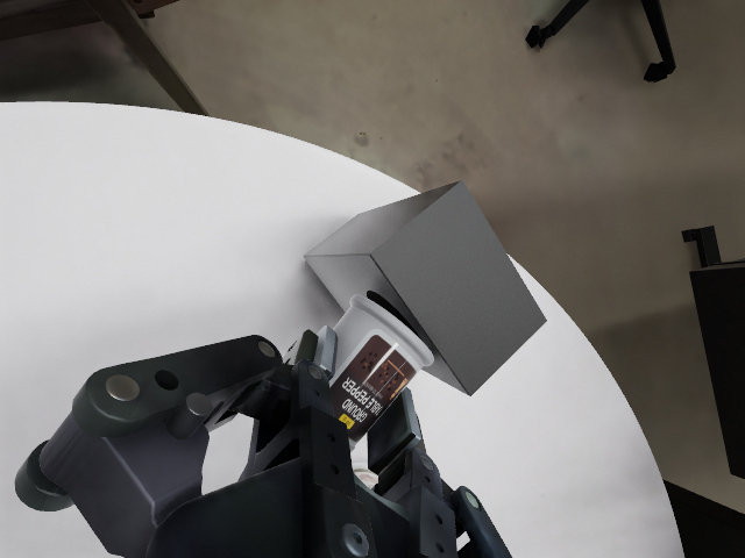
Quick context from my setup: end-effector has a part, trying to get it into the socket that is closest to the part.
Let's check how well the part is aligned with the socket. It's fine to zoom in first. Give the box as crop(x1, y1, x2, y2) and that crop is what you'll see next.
crop(280, 250, 490, 460)
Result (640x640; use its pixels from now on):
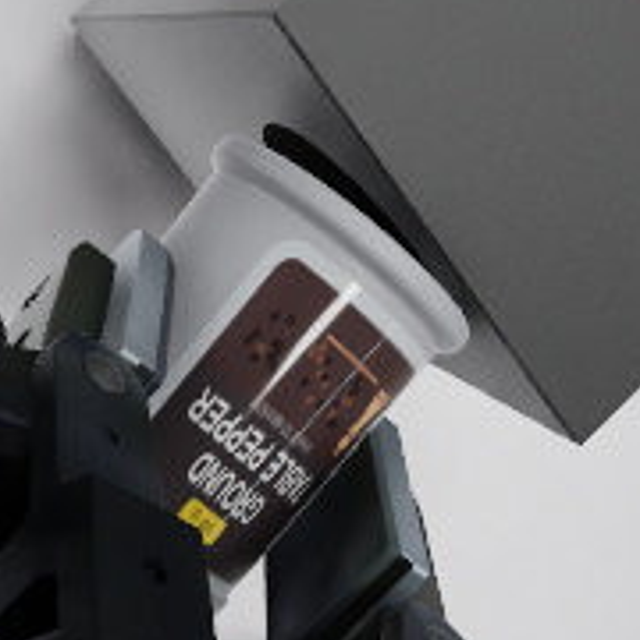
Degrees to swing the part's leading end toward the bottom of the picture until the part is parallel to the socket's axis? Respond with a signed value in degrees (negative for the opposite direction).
9
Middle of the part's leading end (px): [347, 233]
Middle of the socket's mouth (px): [357, 235]
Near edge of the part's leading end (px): [369, 215]
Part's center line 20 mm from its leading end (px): [256, 342]
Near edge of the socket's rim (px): [384, 212]
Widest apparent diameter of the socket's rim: 292 px
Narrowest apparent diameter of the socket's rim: 63 px
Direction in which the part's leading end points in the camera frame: [0.64, -0.74, 0.21]
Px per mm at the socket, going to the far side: 1.4
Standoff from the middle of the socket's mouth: 4.8 mm
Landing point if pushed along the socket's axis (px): [371, 212]
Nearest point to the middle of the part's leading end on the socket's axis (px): [335, 255]
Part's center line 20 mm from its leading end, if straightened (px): [240, 325]
